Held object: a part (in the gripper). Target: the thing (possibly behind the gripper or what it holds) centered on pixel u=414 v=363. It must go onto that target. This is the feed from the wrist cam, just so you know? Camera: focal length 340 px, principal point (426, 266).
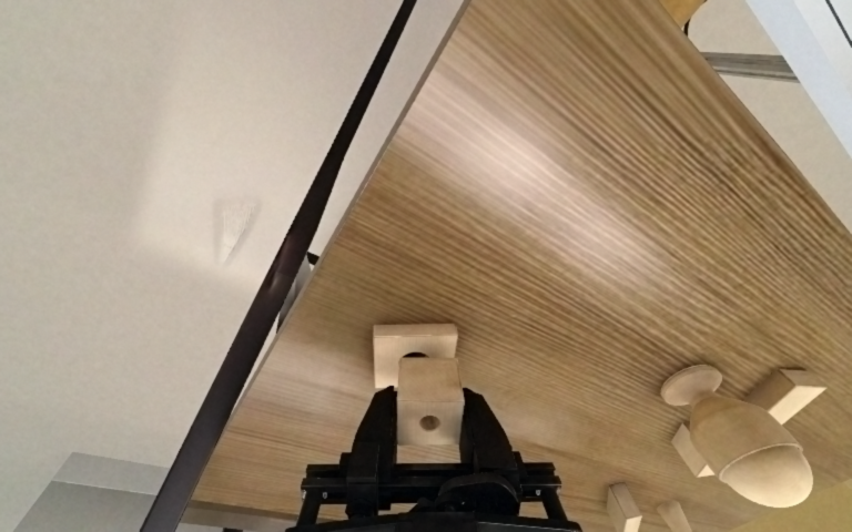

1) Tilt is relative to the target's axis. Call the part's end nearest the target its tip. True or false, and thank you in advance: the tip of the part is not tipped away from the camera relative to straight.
False

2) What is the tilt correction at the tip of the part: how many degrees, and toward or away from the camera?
9.5° toward the camera

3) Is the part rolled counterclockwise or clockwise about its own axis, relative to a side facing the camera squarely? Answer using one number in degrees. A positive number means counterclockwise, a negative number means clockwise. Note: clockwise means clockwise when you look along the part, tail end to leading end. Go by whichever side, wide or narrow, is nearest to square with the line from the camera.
-3.5

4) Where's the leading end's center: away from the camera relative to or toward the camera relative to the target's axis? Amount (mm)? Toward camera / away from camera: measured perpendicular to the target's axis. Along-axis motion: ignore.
Away, 1 mm

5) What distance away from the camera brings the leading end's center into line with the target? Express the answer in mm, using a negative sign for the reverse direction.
-1

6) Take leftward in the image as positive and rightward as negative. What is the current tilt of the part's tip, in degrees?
-3.6°

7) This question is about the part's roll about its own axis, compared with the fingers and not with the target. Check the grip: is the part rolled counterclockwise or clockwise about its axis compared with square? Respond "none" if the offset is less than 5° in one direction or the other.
none

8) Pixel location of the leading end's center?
(427, 378)

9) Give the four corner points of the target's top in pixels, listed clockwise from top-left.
(372, 336), (458, 334), (450, 385), (374, 389)

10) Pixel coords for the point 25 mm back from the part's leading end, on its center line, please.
(429, 416)

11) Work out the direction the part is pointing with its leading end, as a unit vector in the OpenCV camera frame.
[-0.02, -0.42, 0.91]

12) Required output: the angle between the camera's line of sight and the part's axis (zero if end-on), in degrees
43.0°

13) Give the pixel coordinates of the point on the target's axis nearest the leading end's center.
(416, 379)

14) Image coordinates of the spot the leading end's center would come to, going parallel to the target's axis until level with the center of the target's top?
(425, 362)

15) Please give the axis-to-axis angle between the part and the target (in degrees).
10.1°
